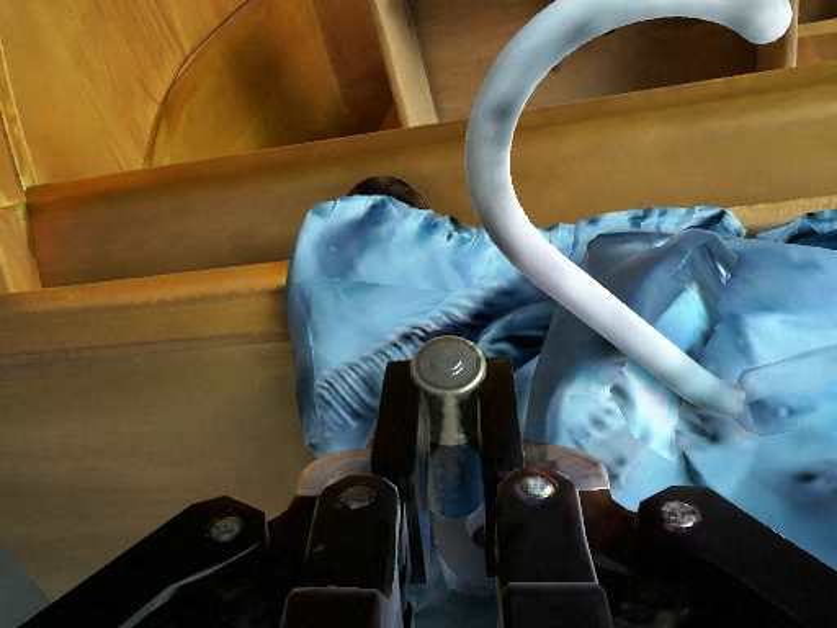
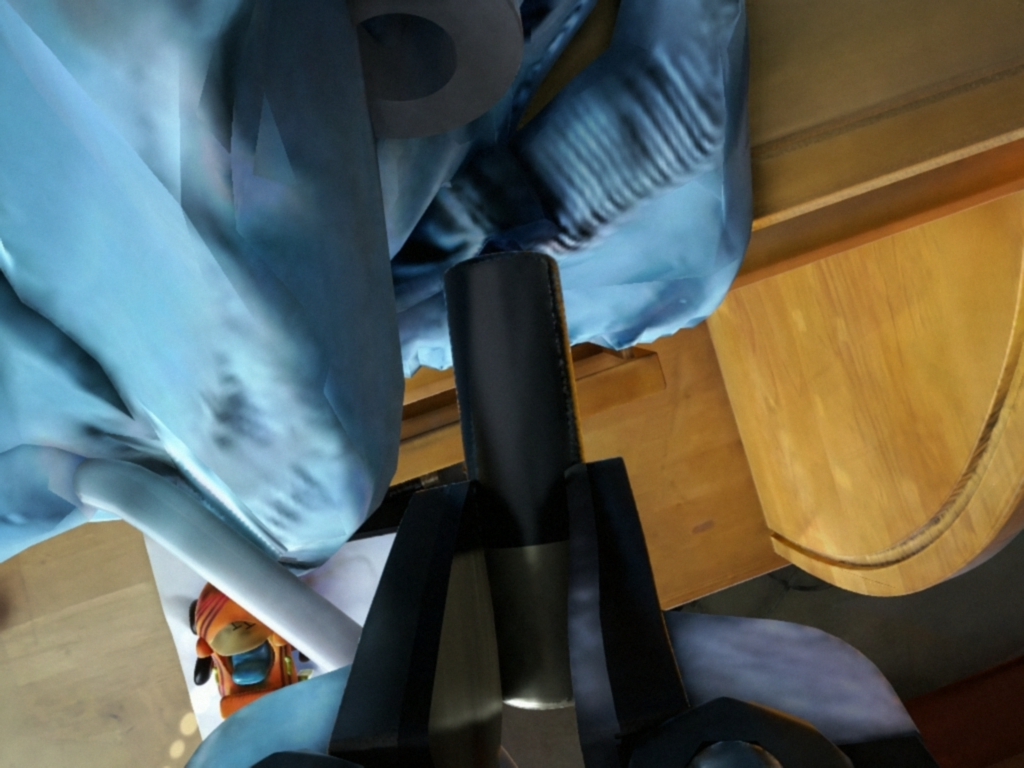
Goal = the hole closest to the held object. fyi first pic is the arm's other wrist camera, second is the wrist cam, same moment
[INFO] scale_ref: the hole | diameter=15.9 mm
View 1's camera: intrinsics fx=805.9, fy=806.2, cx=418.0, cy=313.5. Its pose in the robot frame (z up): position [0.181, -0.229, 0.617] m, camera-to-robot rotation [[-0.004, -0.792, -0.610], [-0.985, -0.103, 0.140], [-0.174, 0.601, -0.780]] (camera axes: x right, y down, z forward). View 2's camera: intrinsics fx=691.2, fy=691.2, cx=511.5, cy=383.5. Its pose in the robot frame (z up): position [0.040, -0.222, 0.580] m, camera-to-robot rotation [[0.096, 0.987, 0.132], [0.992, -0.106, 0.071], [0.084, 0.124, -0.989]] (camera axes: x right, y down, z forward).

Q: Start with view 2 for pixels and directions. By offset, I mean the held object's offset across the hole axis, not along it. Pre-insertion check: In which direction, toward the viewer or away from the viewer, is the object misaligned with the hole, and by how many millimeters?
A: Toward the viewer, 2.6 mm
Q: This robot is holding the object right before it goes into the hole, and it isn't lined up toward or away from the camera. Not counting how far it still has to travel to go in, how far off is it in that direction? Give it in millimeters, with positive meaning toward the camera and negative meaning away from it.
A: +2.6 mm
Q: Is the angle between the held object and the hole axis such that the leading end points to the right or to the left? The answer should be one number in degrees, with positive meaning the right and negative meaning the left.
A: -1
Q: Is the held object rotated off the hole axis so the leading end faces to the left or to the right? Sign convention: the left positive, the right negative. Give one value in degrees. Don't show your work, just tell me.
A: +1
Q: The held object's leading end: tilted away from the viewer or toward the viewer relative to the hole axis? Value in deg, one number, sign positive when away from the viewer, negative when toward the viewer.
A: -12
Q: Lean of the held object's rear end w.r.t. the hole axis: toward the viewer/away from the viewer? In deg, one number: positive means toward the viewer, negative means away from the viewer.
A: -12
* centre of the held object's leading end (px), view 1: (454,492)
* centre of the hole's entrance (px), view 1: (497,523)
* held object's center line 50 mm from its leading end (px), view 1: (447,359)
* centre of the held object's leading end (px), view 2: (499,266)
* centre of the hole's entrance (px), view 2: (399,60)
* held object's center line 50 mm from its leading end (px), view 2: (556,698)
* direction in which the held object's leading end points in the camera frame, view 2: [-0.13, -0.99, 0.08]
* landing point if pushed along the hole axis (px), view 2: (470,40)
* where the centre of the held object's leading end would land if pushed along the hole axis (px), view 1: (459,528)
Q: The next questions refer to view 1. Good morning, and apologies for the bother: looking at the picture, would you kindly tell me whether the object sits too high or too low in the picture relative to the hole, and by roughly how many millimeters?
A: Too low, by 1.2 mm
